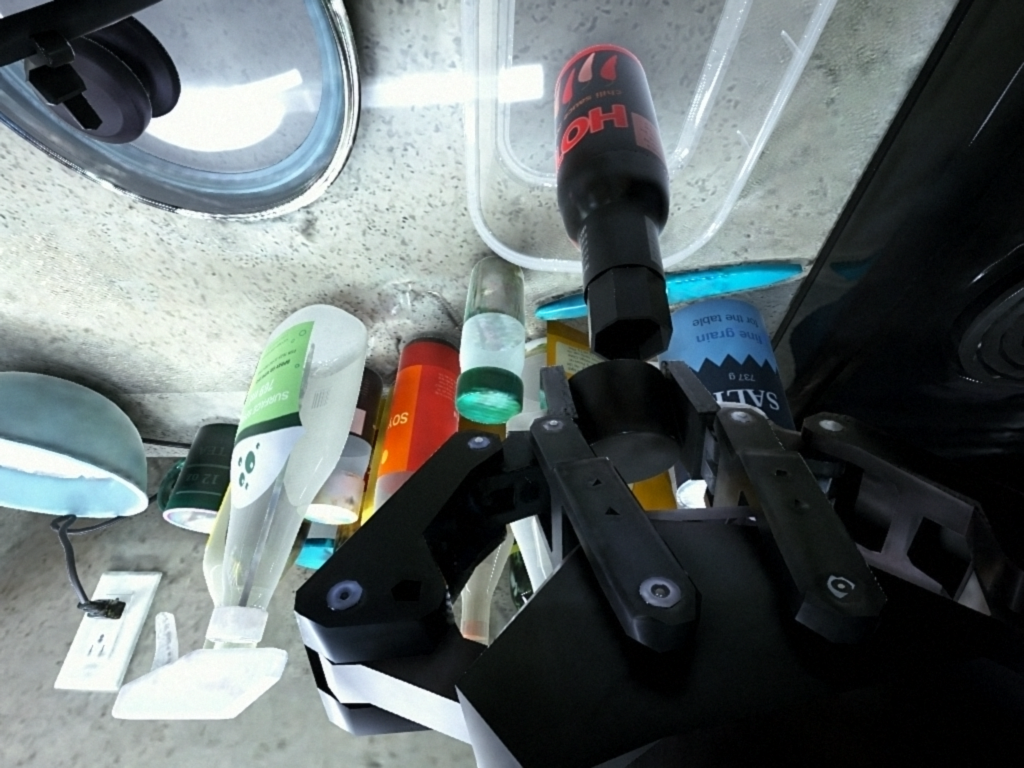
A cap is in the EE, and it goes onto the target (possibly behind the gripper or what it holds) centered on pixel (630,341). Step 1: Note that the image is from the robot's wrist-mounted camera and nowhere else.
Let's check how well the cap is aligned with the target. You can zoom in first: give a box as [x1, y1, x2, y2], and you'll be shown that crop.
[500, 310, 710, 520]
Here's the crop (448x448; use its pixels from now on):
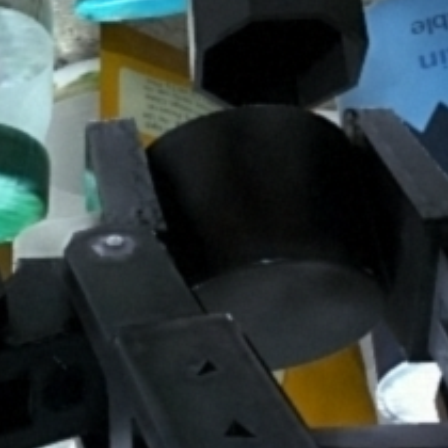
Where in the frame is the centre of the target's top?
(278,67)
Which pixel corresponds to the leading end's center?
(237,175)
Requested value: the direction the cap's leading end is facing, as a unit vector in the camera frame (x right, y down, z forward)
[-0.04, -0.79, 0.61]
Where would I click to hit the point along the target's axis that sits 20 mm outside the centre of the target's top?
(290,172)
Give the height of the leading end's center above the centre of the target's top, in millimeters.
20.9 mm
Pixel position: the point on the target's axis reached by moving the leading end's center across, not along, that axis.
(291,177)
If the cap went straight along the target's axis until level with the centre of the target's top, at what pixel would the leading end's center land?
(228,65)
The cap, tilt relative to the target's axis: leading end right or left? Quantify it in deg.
Left, 5°
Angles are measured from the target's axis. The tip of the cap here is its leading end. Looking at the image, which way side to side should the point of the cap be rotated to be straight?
Right
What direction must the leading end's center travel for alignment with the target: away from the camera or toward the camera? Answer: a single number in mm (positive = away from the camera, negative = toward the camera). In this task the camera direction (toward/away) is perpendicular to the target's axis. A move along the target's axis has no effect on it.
2.1
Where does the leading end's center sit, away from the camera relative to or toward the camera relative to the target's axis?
Toward
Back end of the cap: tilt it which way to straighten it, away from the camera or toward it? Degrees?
Away from the camera, 4°
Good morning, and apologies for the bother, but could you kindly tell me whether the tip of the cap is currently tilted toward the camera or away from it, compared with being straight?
Away
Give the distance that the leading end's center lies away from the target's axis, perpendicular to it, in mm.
8.1 mm
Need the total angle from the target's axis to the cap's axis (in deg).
7°
